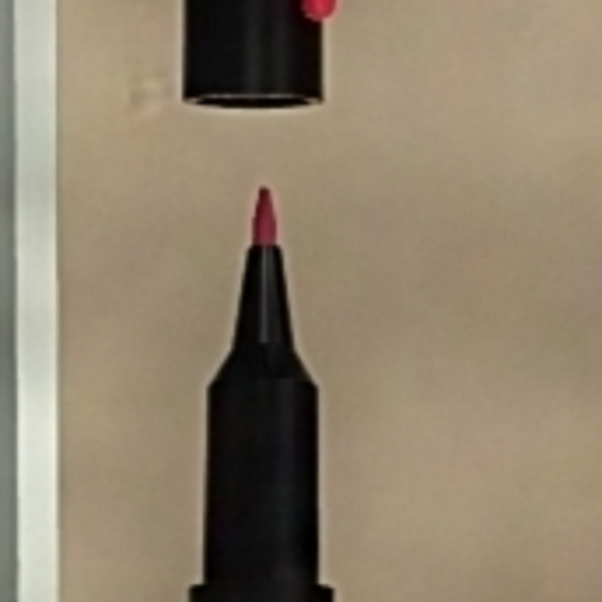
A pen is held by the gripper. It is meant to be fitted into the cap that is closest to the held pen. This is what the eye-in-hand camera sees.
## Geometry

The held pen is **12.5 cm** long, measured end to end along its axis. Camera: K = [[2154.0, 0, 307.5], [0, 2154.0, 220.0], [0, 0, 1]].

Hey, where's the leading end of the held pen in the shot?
(265, 186)
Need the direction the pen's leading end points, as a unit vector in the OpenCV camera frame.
[0.00, -0.96, 0.28]
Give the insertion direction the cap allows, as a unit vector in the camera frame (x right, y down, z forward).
[0.00, -1.00, 0.04]
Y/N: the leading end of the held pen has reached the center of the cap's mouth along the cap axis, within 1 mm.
no
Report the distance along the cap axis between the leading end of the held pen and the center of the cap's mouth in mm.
6.1 mm
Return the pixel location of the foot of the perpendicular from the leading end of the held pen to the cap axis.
(252, 183)
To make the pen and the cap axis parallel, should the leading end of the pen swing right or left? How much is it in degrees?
0°
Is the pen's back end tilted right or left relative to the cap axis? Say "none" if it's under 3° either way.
none
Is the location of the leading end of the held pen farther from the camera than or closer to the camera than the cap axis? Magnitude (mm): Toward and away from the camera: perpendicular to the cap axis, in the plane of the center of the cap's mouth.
Hard to tell from this view: probably between 3.0 mm closer and 9.0 mm farther. I'd look again from closer, or from another side.
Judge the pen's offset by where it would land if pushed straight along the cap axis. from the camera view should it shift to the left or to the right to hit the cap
to the left
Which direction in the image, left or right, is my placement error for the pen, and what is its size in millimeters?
Right, 0.9 mm
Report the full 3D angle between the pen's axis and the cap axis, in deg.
14°
